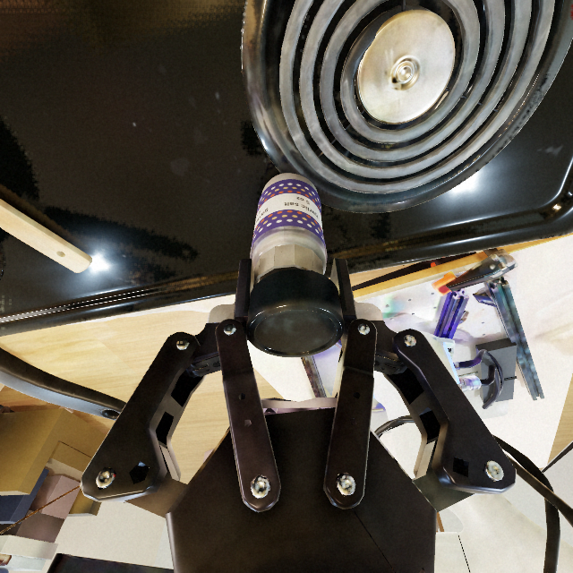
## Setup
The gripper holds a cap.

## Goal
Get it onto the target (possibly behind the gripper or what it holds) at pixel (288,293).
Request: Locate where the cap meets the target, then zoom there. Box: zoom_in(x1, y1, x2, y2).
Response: zoom_in(230, 200, 400, 370)
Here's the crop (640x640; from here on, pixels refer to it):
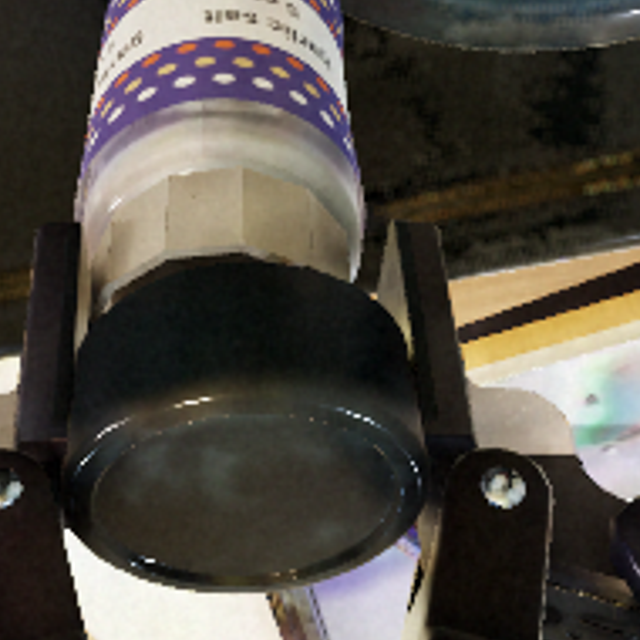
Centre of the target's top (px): (221, 352)
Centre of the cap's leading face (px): (243, 375)
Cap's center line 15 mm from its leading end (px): (246, 467)
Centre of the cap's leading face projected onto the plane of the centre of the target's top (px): (243, 334)
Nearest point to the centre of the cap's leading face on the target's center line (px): (220, 392)
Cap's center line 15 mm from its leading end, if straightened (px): (244, 461)
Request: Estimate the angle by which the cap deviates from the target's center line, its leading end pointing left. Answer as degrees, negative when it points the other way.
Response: 1
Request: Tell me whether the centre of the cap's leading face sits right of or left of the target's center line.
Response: Right
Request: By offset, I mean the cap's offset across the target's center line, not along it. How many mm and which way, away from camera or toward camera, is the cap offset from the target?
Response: 3 mm toward the camera.
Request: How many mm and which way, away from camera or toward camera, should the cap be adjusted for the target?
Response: 3 mm away from the camera.
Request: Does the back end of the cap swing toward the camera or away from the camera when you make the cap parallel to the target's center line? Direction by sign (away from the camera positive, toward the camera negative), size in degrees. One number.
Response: -5
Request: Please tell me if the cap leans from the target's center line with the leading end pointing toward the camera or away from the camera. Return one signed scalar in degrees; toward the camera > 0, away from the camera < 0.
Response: 5
